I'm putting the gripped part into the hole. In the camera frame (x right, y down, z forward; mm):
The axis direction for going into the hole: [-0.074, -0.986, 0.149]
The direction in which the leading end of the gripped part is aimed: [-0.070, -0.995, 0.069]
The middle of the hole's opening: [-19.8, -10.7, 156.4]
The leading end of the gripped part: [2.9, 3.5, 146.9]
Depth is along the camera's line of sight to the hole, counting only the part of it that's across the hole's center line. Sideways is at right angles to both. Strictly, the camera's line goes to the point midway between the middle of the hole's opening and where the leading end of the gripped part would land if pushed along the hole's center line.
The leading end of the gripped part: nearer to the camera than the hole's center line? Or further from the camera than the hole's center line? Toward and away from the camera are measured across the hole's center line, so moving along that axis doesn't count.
nearer
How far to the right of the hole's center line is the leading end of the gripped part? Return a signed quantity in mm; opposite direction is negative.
21.1
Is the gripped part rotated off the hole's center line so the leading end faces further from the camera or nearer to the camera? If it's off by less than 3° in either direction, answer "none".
nearer
